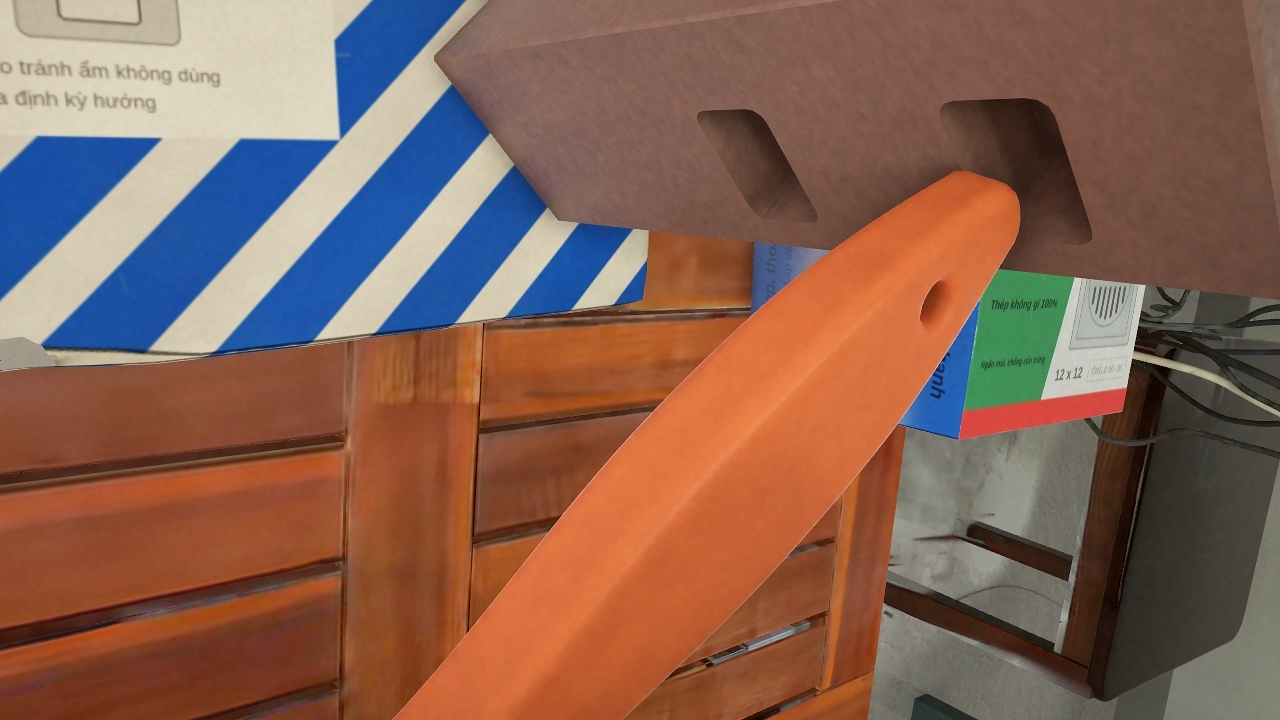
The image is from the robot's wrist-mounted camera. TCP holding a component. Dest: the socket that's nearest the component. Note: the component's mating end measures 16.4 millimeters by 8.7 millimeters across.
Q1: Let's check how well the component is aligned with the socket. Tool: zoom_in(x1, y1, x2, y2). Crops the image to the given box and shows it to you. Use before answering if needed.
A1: zoom_in(550, 10, 1260, 720)
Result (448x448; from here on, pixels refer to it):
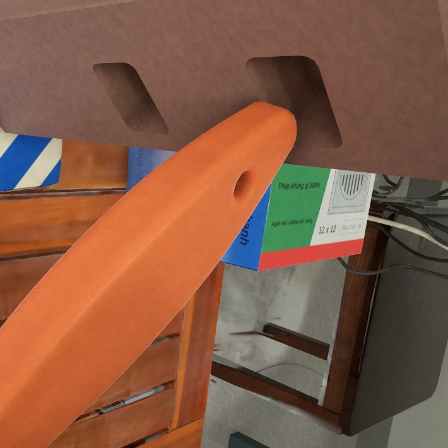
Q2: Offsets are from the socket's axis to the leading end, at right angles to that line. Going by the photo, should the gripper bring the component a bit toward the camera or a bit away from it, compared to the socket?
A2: A bit toward the camera, 2.5 mm.
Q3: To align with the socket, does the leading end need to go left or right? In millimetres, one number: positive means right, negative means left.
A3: 0.7
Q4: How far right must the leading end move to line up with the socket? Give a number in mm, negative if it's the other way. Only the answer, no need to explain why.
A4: 0.7
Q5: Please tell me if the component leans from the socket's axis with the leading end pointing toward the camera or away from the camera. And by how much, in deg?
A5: 6° toward
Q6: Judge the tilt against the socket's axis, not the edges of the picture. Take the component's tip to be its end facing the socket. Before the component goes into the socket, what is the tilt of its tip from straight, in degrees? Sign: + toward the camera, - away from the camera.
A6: +6°
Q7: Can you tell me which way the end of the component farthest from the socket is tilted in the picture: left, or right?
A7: Left
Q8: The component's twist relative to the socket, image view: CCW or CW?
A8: CW
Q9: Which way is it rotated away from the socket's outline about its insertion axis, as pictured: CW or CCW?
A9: CW
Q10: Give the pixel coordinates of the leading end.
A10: [281, 115]
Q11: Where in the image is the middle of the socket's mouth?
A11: [294, 104]
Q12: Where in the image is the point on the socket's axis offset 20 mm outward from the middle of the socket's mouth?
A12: [236, 191]
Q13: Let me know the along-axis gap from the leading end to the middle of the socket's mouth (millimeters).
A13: 1.3
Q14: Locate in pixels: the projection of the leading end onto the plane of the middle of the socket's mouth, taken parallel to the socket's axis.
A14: [285, 110]
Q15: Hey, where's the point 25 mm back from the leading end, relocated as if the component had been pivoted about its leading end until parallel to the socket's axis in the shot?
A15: [209, 224]
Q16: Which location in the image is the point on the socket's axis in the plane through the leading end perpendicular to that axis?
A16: [290, 109]
